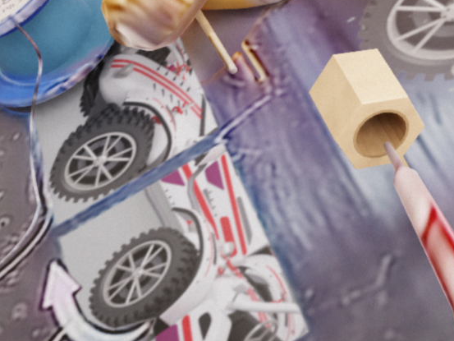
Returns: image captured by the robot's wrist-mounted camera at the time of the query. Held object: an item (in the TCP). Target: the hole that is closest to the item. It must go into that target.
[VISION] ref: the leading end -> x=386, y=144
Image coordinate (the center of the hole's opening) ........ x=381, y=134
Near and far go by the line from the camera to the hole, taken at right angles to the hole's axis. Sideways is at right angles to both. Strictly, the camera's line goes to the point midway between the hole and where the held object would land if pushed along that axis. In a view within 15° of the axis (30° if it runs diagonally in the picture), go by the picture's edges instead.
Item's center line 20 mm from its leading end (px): x=421, y=208
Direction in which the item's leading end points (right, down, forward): [-0.33, -0.67, 0.66]
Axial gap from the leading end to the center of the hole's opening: 3 mm
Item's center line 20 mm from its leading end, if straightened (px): x=427, y=212
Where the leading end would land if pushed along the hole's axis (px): x=380, y=134
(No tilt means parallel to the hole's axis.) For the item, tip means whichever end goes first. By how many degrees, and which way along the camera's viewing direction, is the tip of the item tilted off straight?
5° away from the camera
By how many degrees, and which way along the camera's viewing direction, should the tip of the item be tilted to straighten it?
5° toward the camera
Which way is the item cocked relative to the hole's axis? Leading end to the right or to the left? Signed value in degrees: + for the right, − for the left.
1
